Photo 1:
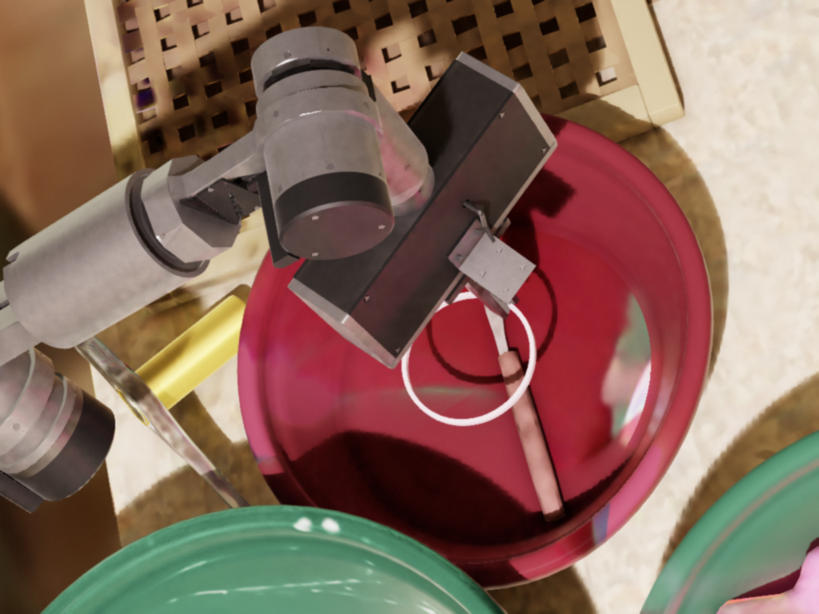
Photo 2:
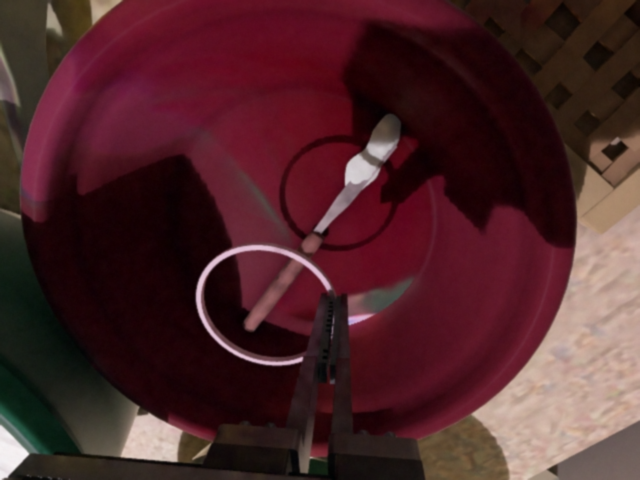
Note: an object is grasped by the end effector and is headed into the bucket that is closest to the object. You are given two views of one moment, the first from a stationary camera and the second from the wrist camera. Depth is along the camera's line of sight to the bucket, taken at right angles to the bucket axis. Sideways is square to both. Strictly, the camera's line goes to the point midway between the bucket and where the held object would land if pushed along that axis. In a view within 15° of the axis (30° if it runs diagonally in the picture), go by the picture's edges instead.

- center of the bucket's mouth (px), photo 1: (464, 340)
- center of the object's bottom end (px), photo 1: (469, 359)
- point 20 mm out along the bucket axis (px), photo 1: (455, 329)
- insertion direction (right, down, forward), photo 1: [0.32, 0.35, 0.88]
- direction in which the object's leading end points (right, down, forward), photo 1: [0.33, 0.34, 0.88]
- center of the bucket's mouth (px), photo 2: (280, 287)
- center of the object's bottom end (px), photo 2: (267, 306)
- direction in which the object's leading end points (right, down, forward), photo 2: [0.10, -0.40, 0.91]
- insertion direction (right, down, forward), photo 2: [0.08, -0.41, 0.91]
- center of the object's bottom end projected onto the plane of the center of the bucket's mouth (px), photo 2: (269, 303)
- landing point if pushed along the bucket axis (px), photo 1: (471, 360)

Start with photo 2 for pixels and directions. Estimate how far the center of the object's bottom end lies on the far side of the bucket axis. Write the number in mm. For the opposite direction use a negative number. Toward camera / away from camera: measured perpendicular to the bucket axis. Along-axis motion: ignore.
14.2

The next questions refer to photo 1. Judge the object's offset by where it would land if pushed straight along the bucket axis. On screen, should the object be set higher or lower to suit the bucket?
higher

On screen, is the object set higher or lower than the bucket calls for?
lower
